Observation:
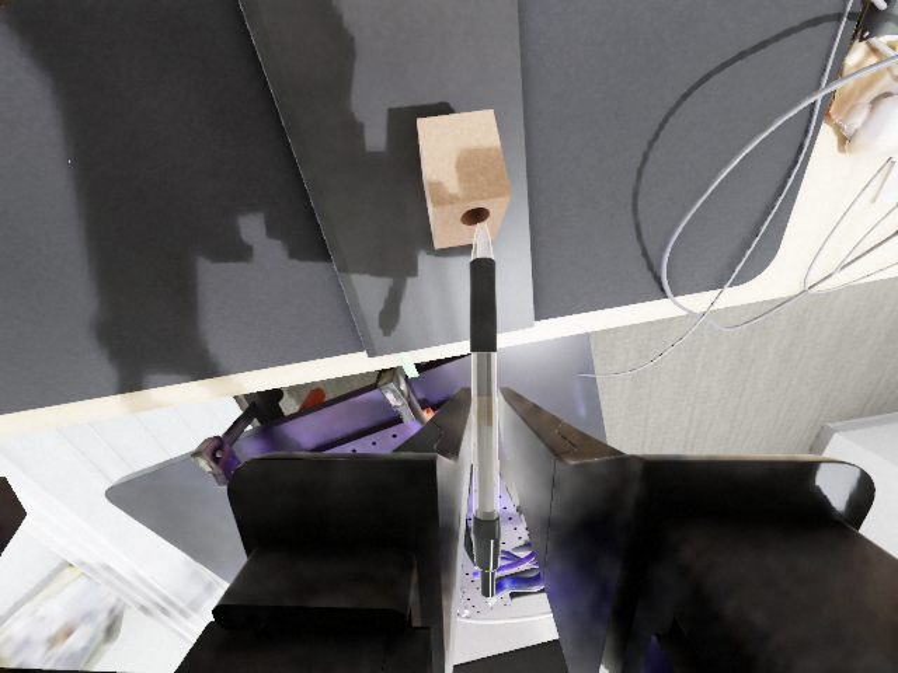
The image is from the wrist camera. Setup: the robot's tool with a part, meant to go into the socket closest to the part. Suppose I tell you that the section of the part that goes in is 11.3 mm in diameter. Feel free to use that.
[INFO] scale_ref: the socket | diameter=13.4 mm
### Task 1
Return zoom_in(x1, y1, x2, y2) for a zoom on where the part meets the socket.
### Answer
zoom_in(380, 170, 550, 340)
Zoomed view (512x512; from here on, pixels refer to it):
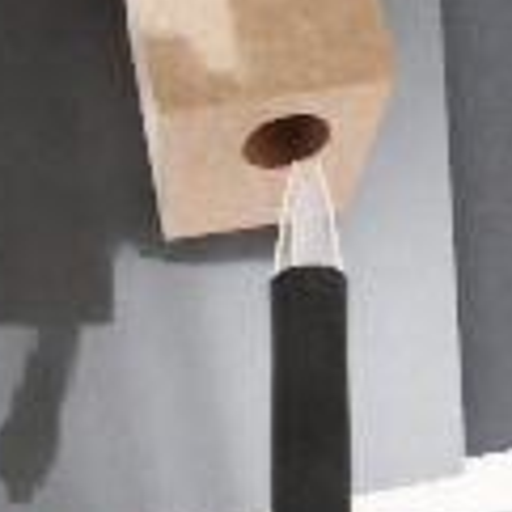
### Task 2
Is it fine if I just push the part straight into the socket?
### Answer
No. Tilt the part's rear end 10° right, pivoting on its leading end. Move the part 2 mm left and 4 mm away from the camera. Then guide it straight in.
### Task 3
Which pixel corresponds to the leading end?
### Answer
(306, 163)
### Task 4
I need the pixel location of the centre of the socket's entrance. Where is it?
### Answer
(286, 142)
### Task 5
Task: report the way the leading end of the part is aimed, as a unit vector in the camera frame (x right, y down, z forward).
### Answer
[0.00, -0.99, 0.12]
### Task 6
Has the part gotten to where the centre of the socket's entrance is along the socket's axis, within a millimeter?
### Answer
no
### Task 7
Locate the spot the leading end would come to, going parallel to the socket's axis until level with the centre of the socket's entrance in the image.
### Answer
(298, 124)
